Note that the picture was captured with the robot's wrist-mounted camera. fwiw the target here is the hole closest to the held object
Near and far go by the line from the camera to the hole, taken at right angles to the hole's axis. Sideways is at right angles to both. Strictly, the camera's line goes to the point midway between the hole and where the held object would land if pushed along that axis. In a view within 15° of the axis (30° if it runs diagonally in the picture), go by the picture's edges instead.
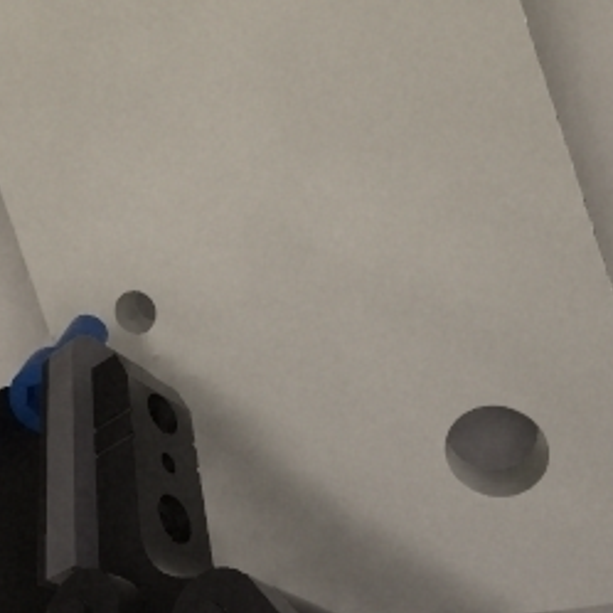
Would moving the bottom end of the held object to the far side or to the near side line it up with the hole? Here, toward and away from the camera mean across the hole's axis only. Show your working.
Leading end at (88, 332), hole at (134, 312)
Gap along the axis ≈ 12.3 mm
Pushed straight in, it lands at (113, 319)
Its miss has a component of 21.5 px to the far side
Scale that way ≈ 4.43 px/mm
Offset = 21.5 / 4.43 = 4.9 mm
=> Near side
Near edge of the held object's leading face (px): (105, 323)
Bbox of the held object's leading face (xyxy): [69, 313, 108, 350]
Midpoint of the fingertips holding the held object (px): (67, 428)
